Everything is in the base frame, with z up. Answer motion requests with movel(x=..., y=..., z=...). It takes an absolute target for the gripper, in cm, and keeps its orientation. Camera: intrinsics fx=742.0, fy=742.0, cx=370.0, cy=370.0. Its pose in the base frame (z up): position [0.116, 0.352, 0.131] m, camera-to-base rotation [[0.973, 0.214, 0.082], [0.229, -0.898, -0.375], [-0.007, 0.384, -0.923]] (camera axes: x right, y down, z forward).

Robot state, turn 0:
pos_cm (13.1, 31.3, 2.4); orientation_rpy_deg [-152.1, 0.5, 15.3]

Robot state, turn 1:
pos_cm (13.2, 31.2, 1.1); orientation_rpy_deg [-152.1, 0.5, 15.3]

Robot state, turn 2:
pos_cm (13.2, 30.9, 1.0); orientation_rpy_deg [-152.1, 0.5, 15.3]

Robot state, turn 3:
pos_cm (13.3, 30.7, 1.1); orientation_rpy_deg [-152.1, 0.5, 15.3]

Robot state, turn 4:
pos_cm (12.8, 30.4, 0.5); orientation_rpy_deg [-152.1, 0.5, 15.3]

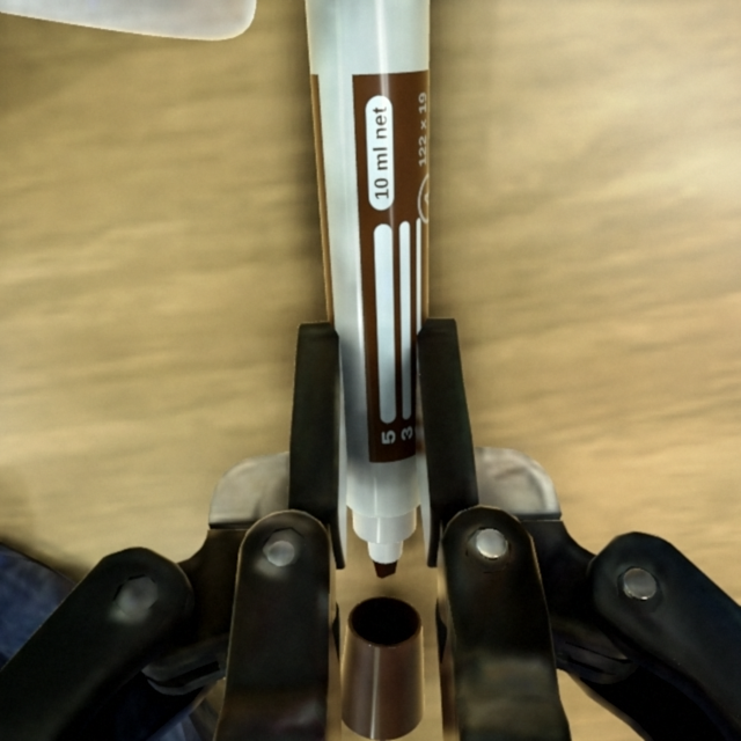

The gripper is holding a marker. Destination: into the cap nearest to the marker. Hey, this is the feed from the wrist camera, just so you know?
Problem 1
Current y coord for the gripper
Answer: 30.4 cm
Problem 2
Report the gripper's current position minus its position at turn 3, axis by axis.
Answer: (-0.5, -0.3, -0.6)
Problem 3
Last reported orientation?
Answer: [-152.1, 0.5, 15.3]
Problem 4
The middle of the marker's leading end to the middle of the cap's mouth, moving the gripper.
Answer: movel(x=12.9, y=29.7, z=0.9)
